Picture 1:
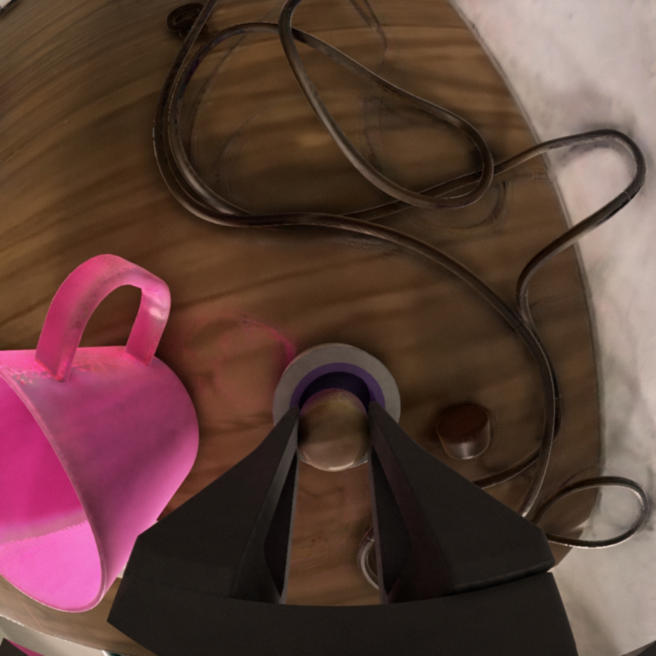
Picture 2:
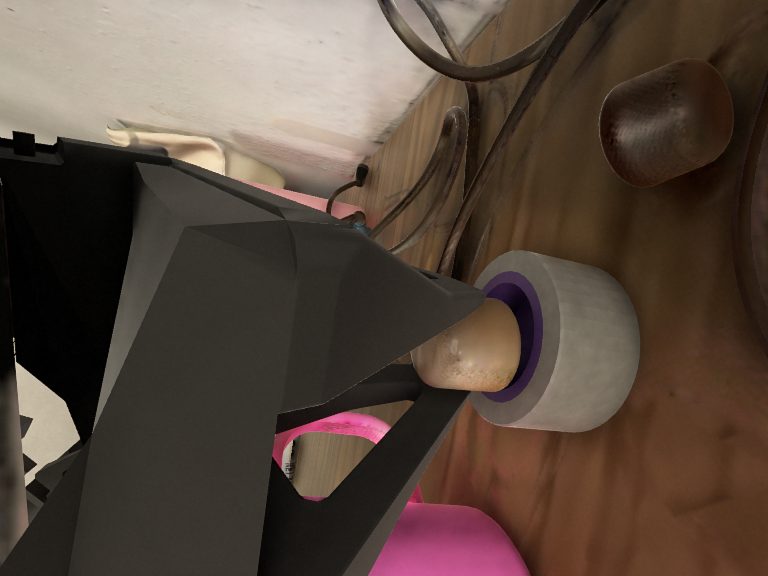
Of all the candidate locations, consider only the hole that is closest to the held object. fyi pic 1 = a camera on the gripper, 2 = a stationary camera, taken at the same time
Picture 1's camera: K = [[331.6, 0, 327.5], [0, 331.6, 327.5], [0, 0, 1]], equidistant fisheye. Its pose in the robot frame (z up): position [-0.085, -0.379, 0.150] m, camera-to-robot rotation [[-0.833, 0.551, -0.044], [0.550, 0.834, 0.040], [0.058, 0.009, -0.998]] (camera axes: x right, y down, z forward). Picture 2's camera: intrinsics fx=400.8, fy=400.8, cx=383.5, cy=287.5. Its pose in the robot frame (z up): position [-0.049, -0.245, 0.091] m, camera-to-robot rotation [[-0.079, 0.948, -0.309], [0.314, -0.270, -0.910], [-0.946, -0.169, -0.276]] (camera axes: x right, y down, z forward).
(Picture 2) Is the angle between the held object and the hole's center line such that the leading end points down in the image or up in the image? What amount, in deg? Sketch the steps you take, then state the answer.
Leading end at (495, 344)
20 mm back along its center line: (431, 340)
If it were straight, that would be at (431, 334)
The difference has a component of 5.4 px down in the image
At about 3.68 px/mm, that's 5.4 / 3.68 = 1.5 mm
Its rear end leans asin(1.5 / 20) = 4° that way, so its leading end points up in the image
So: up, 4 degrees
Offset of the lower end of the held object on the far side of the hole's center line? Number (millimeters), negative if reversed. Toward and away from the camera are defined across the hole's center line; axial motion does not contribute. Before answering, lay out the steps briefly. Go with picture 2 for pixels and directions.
Picture 2: leading end at (495, 344), hole at (499, 334)
Picture 1: leading end at (332, 420), hole at (337, 411)
Let g be the gap along the axis, d the offset away from picture 2's camera, and s the offset downward in picture 2
s ≈ 2.9 mm
In picture 2 it looks 0.9 mm out along the axis: 0.84 g + 0.54 d - 0.01 s = 0.9
In picture 1 it looks 2.8 mm out along the axis: 0.27 g - 0.96 d + 0.02 s = 2.8
Solving: g = 2.5 mm, d = -2.2 mm
So: -2.2
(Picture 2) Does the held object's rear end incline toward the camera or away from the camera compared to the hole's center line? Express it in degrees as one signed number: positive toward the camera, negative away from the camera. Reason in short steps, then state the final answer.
If it were straight, the held object would be seen about 58° from end-on
It's seen about 57° from end-on
Its rear end leans 58 - 57 = 1° toward the camera, so its leading end points away from the camera
So: 1
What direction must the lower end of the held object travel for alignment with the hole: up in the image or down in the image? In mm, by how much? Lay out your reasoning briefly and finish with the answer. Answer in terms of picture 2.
Leading end at (495, 344), hole at (499, 334)
Gap along the axis ≈ 2.4 mm
Pushed straight in, it lands at (502, 345)
Its miss has a component of 10.0 px down in the image
Scale that way ≈ 3.44 px/mm
Offset = 10.0 / 3.44 = 2.9 mm
So: up, 2.9 mm
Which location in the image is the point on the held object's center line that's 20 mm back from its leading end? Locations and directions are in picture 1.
(333, 439)
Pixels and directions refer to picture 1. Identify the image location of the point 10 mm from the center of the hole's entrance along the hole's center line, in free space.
(340, 418)
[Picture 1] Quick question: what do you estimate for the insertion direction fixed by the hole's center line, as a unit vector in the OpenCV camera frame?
[-0.06, -0.01, 1.00]
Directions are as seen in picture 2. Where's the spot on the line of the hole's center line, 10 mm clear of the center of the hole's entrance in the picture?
(469, 330)
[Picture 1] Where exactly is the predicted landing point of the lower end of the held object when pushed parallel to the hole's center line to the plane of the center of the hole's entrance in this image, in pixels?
(332, 418)
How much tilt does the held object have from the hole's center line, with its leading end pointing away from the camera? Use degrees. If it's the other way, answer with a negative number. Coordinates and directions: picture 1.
-1
